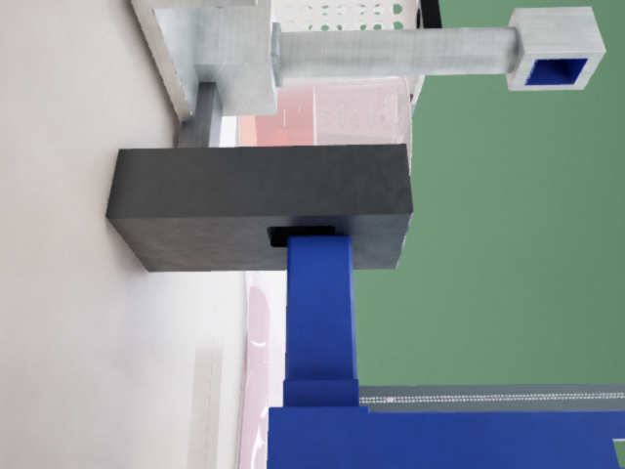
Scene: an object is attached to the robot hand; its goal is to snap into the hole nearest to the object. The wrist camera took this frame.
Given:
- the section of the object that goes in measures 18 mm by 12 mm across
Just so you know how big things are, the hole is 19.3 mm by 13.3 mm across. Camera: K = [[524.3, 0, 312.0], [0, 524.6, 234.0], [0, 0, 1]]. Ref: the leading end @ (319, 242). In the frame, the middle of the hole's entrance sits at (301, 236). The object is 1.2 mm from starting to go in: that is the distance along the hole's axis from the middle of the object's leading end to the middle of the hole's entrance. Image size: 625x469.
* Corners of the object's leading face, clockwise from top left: (287, 234), (351, 233), (350, 251), (290, 252)
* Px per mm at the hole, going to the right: 3.5
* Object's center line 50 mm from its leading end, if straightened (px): (321, 424)
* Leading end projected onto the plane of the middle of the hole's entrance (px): (319, 239)

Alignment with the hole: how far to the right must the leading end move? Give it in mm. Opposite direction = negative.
-5.2

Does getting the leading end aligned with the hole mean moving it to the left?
Yes

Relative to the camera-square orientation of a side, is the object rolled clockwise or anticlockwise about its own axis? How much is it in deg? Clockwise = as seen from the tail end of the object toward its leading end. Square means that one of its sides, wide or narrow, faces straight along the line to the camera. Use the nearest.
Anticlockwise, 1°

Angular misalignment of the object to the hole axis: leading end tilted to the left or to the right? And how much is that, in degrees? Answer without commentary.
0°

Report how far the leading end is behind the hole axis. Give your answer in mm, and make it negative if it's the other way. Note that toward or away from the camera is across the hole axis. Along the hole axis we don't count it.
1.6
